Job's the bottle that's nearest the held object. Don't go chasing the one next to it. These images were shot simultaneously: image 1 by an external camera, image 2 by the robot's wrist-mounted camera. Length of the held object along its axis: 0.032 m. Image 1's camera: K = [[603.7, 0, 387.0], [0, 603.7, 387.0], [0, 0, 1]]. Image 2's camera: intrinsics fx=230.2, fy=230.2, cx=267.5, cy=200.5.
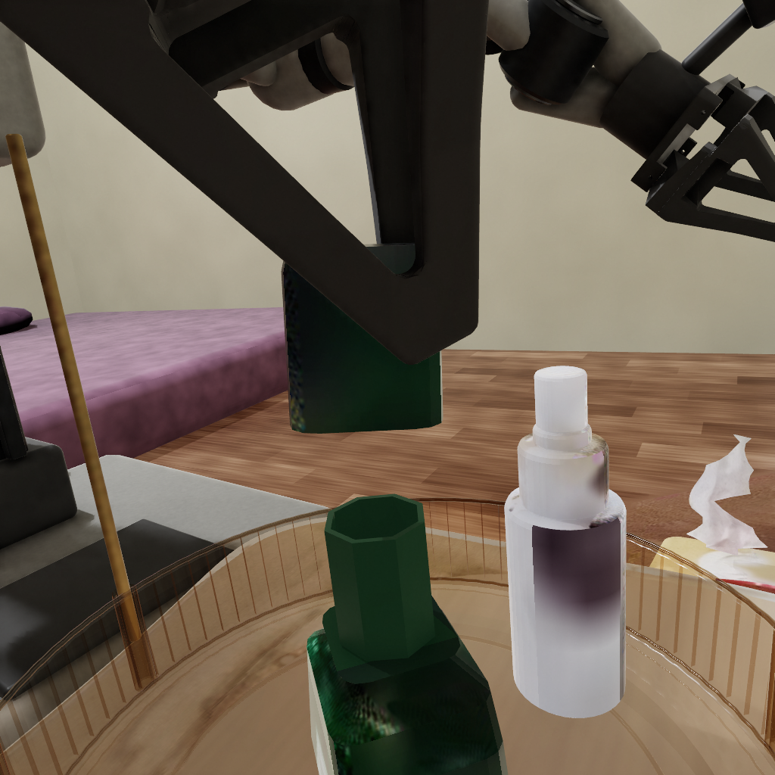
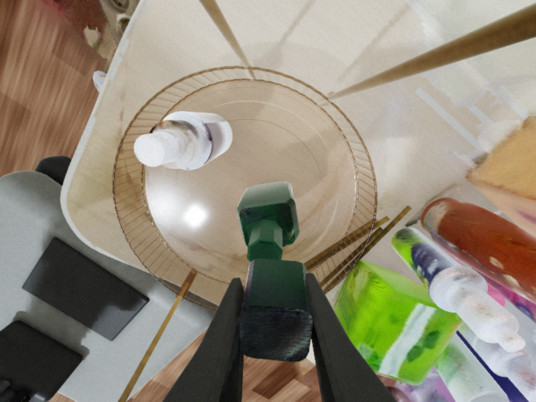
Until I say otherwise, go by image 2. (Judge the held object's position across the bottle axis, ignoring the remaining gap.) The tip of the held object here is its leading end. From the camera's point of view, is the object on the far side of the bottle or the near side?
The near side

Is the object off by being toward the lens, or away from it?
Toward the lens, 1 mm.

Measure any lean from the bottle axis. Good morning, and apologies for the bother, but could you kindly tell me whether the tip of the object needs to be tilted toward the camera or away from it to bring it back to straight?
Toward

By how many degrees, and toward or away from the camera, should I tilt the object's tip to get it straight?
4 degrees, toward the camera.

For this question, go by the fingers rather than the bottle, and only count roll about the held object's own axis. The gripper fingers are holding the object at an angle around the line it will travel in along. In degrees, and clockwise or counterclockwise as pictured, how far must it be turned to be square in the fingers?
9 degrees, counterclockwise

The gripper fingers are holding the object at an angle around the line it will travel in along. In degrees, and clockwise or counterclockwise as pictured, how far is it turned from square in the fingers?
9 degrees, clockwise

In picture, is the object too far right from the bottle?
Yes

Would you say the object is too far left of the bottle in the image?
No
